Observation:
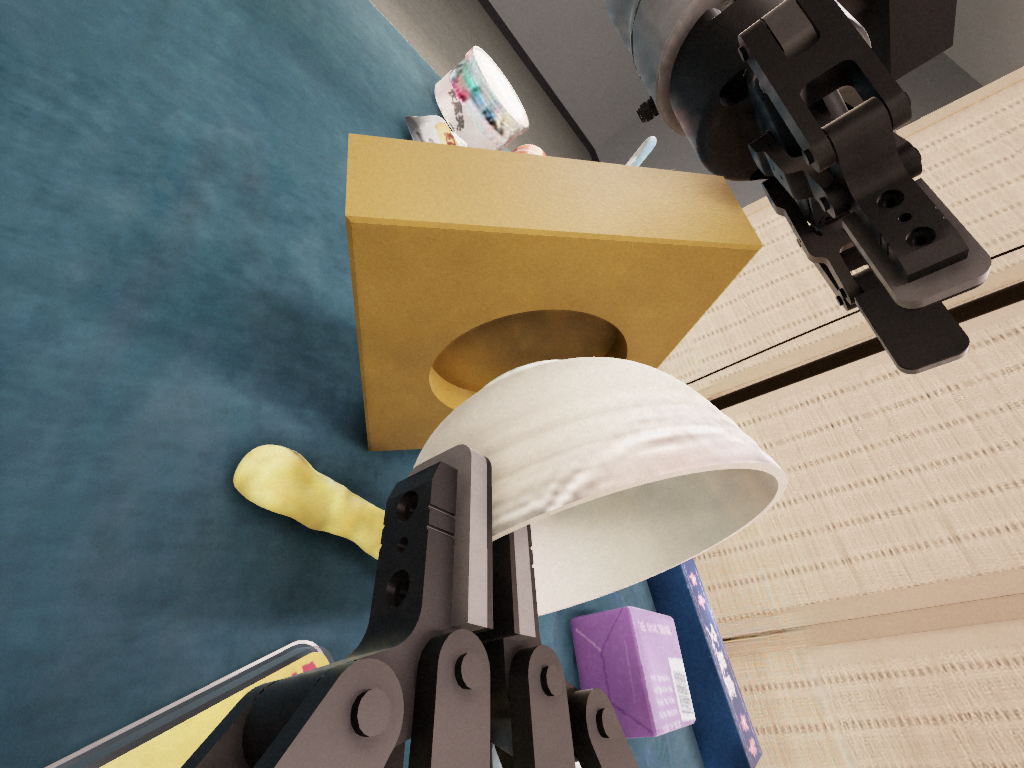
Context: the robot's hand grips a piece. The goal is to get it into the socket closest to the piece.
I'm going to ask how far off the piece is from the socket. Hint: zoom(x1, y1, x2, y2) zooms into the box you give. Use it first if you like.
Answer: zoom(280, 80, 770, 570)
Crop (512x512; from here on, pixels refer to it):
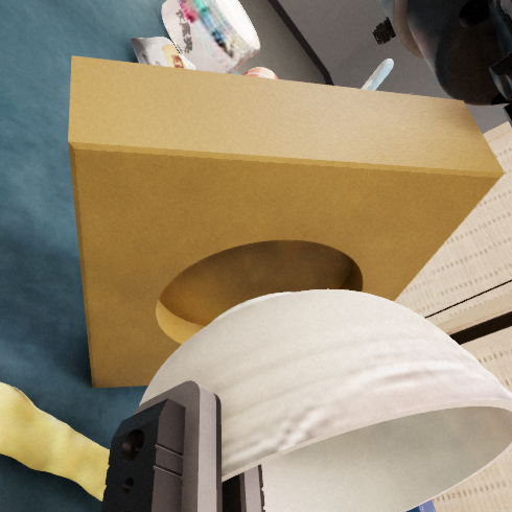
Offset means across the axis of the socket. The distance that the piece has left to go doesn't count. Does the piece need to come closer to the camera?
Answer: No.
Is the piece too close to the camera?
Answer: Yes.
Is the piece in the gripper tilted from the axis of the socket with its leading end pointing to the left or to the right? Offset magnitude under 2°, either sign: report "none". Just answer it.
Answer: Left
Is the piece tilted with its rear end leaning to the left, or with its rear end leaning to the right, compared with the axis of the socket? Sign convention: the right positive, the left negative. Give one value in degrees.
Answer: 8
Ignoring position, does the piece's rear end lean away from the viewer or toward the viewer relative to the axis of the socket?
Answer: Toward
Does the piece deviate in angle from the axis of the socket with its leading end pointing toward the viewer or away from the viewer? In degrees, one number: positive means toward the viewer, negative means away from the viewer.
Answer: -5
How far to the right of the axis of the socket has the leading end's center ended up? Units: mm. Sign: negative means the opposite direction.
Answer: -1.3
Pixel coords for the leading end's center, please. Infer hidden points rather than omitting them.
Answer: [263, 339]
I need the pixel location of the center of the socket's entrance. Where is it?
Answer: [260, 306]
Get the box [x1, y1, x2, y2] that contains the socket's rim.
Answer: [156, 240, 362, 353]
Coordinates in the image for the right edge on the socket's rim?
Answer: [362, 286]
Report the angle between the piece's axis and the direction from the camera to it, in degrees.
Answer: 59°
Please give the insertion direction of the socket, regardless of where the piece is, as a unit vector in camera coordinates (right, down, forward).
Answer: [-0.15, -0.86, 0.50]
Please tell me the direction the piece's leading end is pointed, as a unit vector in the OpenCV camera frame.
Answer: [-0.28, -0.78, 0.57]
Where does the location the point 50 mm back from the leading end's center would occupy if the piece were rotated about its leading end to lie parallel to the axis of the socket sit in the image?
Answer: [290, 483]
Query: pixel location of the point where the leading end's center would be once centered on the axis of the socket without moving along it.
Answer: [270, 358]
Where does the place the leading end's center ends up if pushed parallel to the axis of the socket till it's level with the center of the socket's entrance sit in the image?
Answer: [252, 284]
